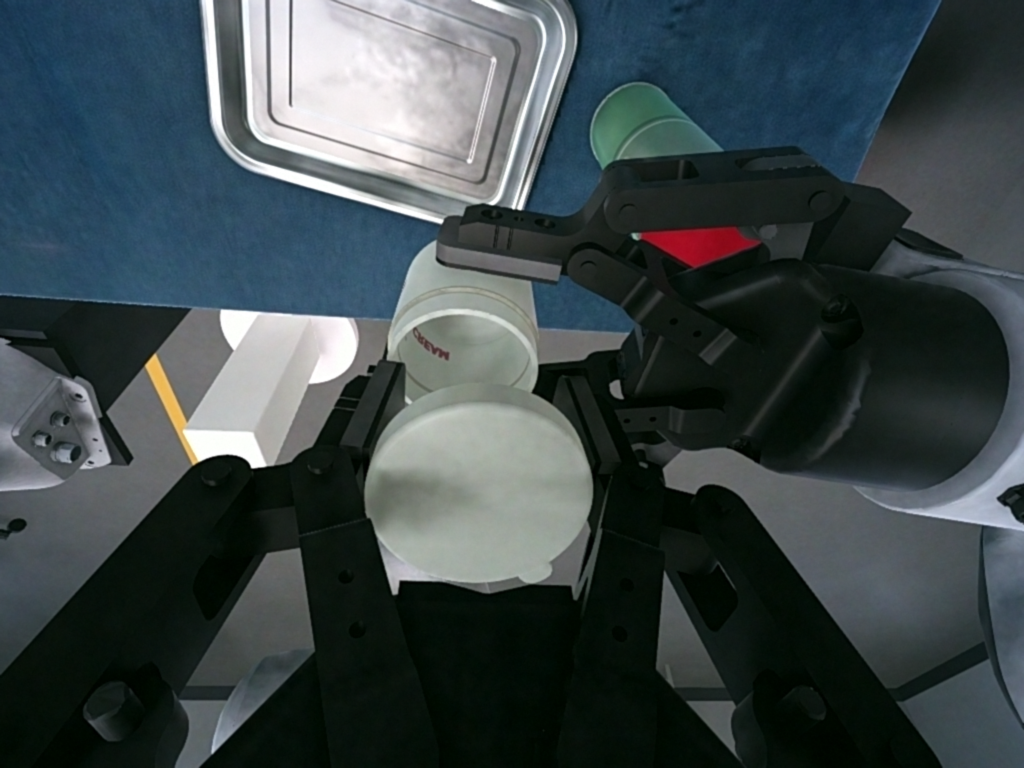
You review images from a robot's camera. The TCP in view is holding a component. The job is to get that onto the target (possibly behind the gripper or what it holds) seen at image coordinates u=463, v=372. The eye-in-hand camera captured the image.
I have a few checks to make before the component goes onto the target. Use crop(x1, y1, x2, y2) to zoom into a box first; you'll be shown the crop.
crop(230, 250, 650, 670)
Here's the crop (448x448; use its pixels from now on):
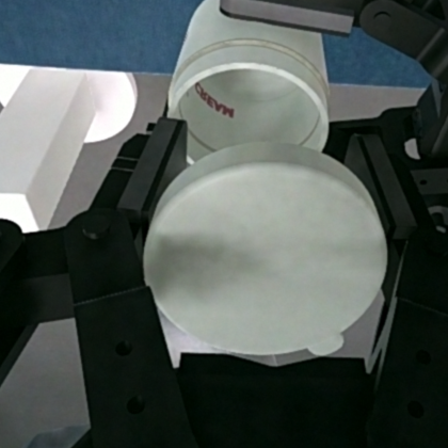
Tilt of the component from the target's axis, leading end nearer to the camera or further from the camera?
further
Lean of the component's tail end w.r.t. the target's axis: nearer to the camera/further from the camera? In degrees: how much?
nearer, 15 deg
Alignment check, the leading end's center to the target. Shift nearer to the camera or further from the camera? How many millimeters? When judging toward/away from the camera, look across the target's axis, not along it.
nearer, 2.6 mm
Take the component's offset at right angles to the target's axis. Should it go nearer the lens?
Yes
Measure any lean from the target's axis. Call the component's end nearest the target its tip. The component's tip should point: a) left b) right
b
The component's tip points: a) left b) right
a
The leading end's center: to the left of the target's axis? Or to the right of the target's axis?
right
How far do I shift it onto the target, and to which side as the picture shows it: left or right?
6.3 mm to the left
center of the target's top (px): [248, 130]
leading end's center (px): [266, 241]
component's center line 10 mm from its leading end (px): [267, 270]
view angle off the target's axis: 41 deg
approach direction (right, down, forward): [-0.02, -0.67, 0.74]
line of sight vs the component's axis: 38 deg
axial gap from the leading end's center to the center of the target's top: 36.2 mm
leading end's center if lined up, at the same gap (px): [240, 233]
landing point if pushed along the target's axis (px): [270, 138]
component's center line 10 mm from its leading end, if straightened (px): [265, 278]
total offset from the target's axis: 6.8 mm
